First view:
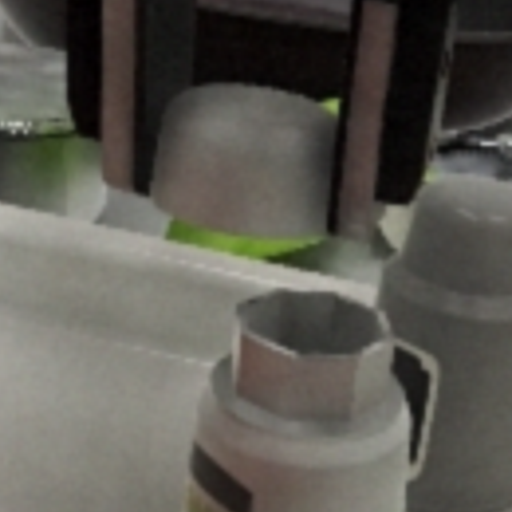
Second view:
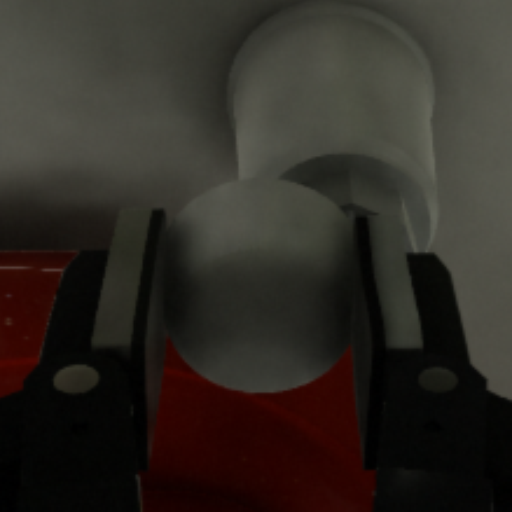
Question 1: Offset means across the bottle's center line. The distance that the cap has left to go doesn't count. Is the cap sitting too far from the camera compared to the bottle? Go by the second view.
No
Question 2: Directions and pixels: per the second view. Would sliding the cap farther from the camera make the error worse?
No
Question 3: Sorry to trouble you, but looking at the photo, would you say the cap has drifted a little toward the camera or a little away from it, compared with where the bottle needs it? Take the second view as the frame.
toward
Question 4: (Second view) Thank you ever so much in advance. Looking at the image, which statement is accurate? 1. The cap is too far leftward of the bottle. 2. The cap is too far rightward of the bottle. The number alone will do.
1
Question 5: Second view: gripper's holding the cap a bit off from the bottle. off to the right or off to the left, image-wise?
to the left
